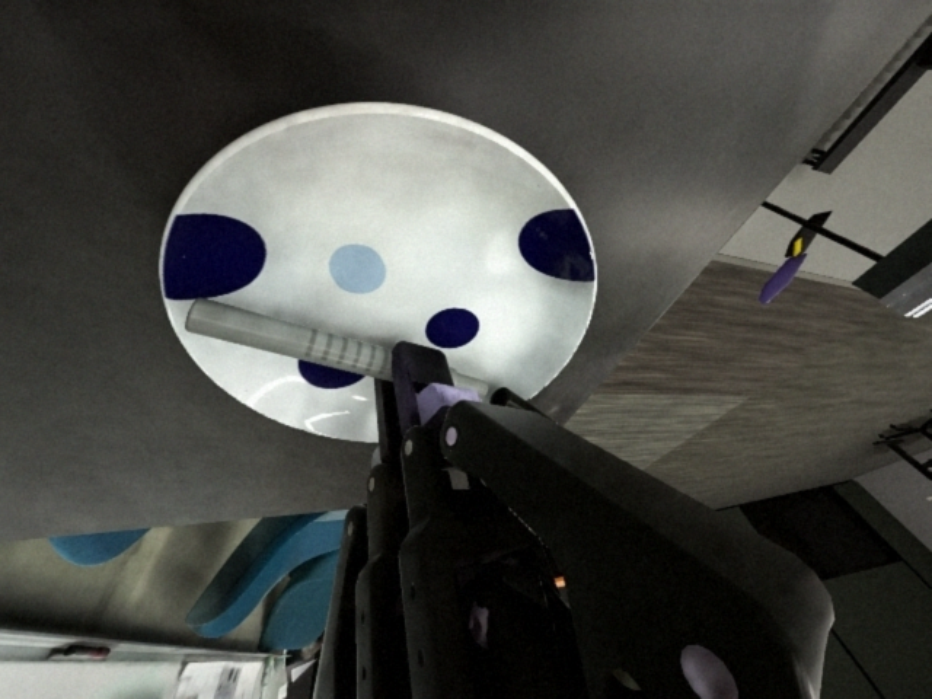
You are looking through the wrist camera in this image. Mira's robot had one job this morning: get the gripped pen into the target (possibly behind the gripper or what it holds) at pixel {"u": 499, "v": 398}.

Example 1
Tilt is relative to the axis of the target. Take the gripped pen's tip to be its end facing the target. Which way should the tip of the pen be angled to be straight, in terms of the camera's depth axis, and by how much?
Toward the camera, 5°
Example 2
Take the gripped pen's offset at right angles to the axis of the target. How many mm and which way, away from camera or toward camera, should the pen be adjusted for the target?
5.8 mm toward the camera.
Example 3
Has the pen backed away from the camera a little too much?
Yes
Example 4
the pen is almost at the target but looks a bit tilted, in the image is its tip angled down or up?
its tip is angled up.
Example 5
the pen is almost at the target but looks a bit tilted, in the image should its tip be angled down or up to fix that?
its tip should be angled down.
